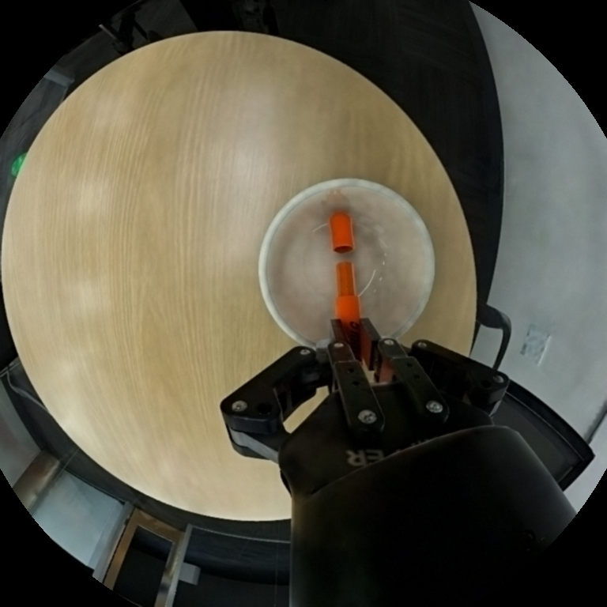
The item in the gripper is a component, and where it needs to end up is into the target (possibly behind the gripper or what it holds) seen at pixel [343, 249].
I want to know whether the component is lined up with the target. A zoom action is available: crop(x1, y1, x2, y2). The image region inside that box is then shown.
crop(300, 230, 400, 330)
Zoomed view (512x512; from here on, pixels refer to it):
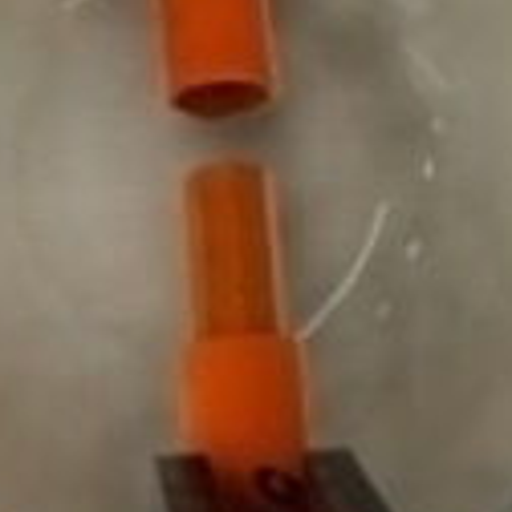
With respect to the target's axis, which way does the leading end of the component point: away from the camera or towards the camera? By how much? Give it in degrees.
Away, 5 deg
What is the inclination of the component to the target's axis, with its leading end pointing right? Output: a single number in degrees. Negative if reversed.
0
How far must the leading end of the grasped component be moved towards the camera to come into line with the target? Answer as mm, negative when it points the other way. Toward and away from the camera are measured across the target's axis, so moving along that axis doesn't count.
0.5
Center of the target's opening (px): (221,98)
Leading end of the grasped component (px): (228,179)
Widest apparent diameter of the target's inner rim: 96 px
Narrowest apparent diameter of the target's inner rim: 35 px
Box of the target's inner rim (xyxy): [174, 80, 269, 116]
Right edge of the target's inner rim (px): (270,94)
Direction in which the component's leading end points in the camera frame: [-0.02, -0.97, 0.24]
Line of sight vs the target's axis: 68 deg
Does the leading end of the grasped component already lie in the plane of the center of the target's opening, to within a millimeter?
No
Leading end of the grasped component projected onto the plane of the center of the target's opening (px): (220,100)
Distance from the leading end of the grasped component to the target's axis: 0.6 mm
